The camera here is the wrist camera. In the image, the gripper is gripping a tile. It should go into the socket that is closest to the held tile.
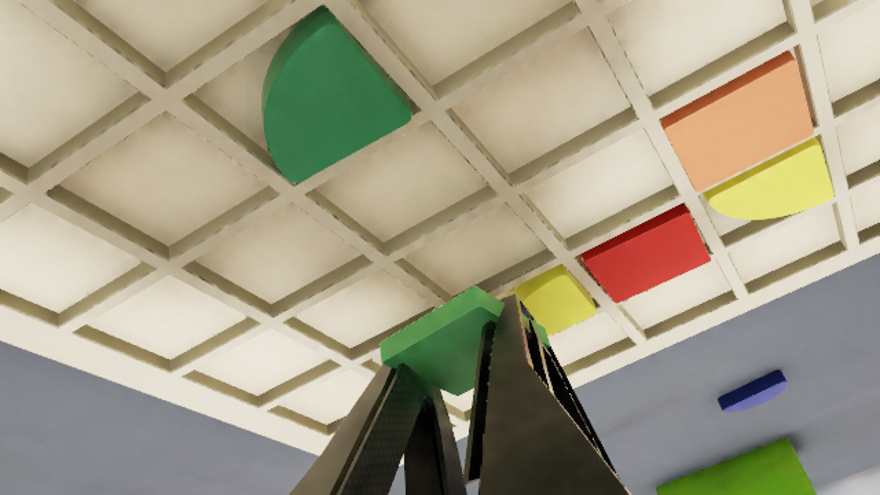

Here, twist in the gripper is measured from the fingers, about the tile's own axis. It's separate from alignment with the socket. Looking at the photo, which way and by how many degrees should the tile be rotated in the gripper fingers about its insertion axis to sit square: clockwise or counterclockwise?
clockwise, 9°
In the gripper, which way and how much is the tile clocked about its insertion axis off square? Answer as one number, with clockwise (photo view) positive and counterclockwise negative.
-9°
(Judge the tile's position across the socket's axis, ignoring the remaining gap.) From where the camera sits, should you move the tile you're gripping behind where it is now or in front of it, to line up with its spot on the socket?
In front
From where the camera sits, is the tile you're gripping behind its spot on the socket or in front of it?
Behind
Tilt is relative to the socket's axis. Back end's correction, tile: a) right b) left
a
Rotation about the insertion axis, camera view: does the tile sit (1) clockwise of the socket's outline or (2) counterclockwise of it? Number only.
2
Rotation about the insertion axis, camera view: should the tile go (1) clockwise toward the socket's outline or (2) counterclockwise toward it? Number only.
1
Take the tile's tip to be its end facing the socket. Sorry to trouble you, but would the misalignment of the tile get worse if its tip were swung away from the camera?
Yes
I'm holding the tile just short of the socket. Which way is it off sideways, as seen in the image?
Left.
